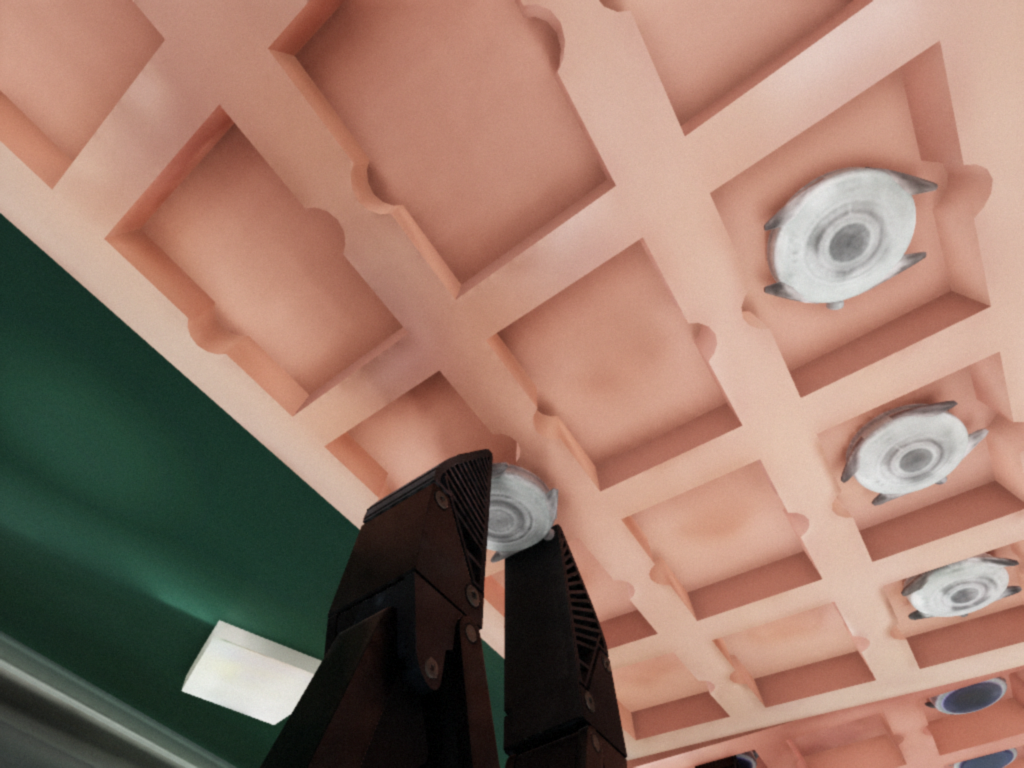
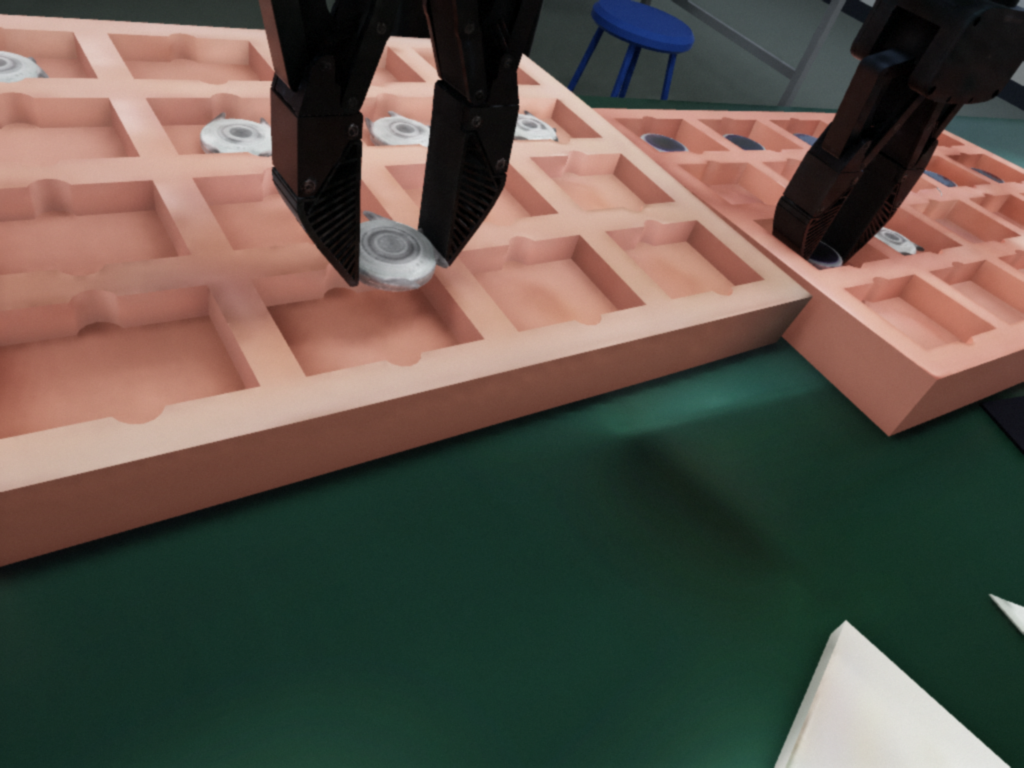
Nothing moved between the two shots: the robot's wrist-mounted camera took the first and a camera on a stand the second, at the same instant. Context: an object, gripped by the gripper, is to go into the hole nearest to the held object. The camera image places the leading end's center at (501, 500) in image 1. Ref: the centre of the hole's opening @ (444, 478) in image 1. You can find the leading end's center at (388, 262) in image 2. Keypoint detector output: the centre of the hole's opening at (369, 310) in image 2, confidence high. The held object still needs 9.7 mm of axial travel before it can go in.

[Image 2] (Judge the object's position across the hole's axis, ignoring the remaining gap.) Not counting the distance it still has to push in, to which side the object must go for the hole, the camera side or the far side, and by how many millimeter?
To the camera side, 24.0 mm.
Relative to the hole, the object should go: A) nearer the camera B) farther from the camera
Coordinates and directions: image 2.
A
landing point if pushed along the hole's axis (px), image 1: (502, 484)
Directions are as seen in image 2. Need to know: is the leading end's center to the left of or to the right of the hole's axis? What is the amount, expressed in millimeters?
right, 4.7 mm
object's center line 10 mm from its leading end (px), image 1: (498, 519)
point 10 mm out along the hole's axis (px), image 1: (440, 495)
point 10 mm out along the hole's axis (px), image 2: (372, 292)
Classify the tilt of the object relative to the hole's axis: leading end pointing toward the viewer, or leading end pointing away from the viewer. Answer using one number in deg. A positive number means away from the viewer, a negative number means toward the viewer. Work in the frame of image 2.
4.4
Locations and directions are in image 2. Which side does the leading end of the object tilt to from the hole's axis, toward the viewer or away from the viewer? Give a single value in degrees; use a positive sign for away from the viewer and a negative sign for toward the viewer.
4.4
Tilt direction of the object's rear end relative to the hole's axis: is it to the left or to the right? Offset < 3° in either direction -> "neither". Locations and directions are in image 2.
neither
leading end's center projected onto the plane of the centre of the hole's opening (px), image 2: (385, 279)
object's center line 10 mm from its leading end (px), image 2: (391, 244)
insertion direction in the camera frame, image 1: [0.03, -0.49, 0.87]
